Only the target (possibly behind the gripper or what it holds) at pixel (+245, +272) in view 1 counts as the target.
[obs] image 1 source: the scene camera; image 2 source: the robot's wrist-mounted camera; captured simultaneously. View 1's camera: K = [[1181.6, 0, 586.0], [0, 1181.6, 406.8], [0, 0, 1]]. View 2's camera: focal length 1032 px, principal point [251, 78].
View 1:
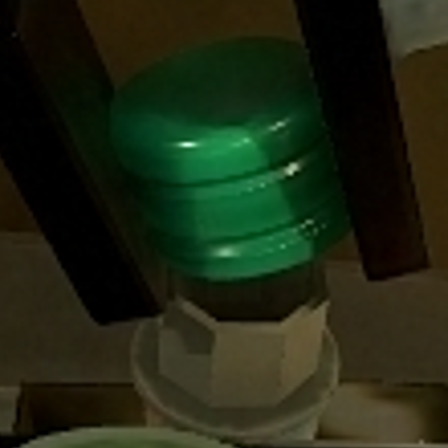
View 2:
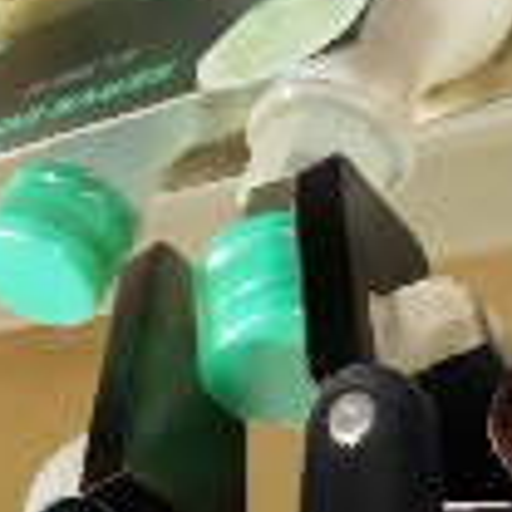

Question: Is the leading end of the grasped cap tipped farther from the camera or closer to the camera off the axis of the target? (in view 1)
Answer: Closer
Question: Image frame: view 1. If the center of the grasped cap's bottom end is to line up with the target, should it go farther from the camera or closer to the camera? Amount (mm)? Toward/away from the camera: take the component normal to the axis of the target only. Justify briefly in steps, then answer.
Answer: View 1: leading end at [262, 218], target at [245, 272]
View 2: leading end at [284, 270], target at [299, 222]
Let g be the gap along the axis, d the offset away from view 1's camera, and s the offset to the right in view 1
s ≈ 1.3 mm
In view 1 it looks 6.5 mm out along the axis: 0.7 g + 0.71 d = 6.5
In view 2 it looks 0.6 mm across the axis (right is positive): 0.68 d - 0.73 s = 0.6
Solving: g = 7.0 mm, d = 2.3 mm
Final answer: Closer, 2.3 mm
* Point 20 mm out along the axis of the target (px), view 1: [257, 140]
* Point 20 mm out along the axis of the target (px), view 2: [254, 334]
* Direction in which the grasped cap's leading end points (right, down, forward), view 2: [-0.07, -0.64, 0.76]
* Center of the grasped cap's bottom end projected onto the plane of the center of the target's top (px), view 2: [298, 234]
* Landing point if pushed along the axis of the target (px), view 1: [258, 260]
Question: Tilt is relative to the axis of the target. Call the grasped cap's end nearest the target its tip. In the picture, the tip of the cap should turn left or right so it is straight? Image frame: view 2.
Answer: right
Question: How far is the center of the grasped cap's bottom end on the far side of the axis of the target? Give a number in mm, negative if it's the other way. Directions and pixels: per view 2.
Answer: 2.5
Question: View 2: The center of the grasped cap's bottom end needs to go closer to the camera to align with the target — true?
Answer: Yes
